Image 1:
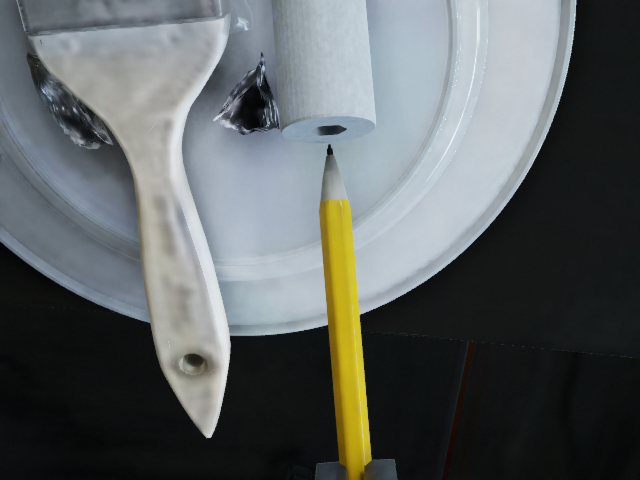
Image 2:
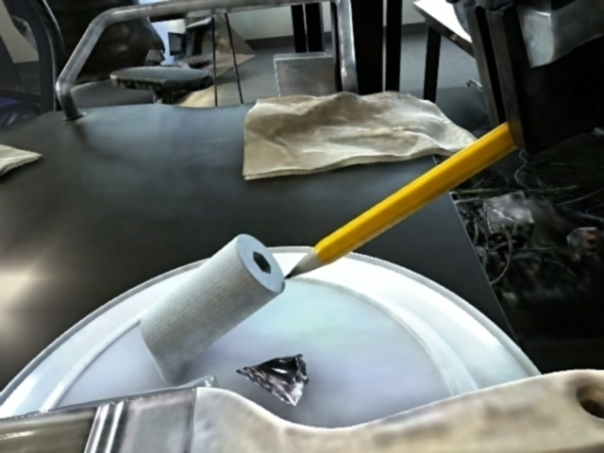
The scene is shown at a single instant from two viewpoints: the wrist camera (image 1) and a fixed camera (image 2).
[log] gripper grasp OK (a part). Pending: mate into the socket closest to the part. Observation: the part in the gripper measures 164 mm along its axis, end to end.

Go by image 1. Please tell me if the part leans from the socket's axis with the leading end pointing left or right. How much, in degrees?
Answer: 0°
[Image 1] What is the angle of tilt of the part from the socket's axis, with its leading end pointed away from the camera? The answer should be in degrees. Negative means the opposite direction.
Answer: -5
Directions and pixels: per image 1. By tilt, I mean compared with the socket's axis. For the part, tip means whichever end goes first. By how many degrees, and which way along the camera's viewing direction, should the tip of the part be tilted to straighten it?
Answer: 5° away from the camera
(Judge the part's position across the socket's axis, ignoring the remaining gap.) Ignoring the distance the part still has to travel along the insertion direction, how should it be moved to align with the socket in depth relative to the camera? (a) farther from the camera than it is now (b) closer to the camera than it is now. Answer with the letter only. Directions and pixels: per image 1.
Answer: b
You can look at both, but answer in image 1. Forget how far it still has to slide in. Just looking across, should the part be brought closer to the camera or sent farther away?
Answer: closer
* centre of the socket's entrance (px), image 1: (328, 130)
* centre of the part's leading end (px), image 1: (329, 144)
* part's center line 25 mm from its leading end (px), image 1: (337, 249)
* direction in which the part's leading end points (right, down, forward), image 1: [-0.08, -1.00, 0.04]
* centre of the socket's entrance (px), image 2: (262, 262)
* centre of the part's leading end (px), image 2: (284, 278)
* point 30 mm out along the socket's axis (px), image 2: (340, 201)
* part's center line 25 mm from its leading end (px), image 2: (352, 235)
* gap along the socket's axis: 1 mm
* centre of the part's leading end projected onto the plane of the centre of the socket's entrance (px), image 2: (283, 279)
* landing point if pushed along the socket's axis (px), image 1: (329, 141)
